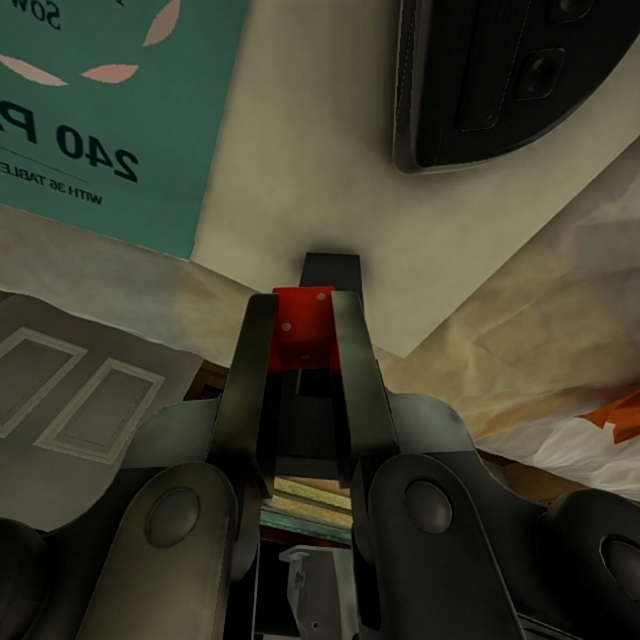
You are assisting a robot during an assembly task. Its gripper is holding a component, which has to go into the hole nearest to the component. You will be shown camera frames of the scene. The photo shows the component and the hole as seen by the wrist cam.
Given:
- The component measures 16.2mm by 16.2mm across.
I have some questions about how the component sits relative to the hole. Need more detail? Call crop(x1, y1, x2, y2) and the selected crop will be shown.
crop(180, 280, 400, 500)
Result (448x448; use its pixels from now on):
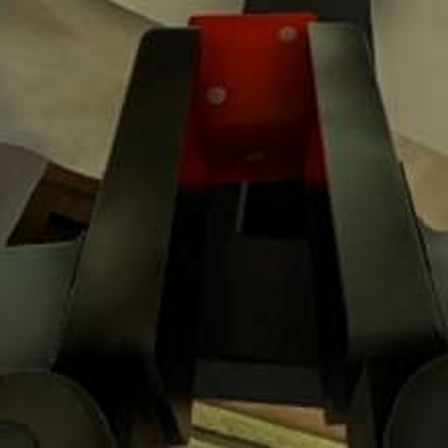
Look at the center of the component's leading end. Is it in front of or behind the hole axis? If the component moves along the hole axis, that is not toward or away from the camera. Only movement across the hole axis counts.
In front
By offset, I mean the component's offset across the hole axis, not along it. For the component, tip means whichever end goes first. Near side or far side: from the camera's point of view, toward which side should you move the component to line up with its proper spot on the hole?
Far side
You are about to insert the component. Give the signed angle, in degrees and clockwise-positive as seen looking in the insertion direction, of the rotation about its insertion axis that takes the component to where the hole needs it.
+7.1°
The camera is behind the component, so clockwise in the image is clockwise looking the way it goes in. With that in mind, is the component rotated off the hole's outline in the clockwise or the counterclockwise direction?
It's rotated off in the counterclockwise direction.
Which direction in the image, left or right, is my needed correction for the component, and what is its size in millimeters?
Right, 6 mm
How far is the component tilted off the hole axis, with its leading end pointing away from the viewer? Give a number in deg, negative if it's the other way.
14.4
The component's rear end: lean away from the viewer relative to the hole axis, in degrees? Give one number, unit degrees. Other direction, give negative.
-14.4
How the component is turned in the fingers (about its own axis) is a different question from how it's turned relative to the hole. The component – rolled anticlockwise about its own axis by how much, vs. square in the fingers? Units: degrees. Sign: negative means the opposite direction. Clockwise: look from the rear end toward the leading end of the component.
0.5
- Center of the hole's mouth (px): (294, 191)
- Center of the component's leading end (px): (255, 130)
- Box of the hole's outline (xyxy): [233, 146, 349, 243]
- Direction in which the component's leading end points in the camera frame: [-0.03, 0.55, 0.83]
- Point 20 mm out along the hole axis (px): (298, 106)
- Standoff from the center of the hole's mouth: 19 mm
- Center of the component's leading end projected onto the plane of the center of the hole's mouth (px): (257, 209)
